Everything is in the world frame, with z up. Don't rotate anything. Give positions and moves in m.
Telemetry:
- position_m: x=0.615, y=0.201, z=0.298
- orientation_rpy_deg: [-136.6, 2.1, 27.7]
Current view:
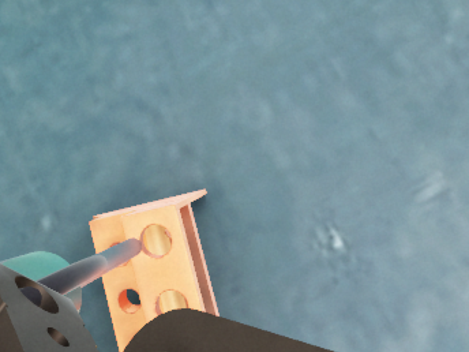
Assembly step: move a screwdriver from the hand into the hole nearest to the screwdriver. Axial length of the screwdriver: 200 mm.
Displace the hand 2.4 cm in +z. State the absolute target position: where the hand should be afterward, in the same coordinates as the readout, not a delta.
x=0.615, y=0.201, z=0.322
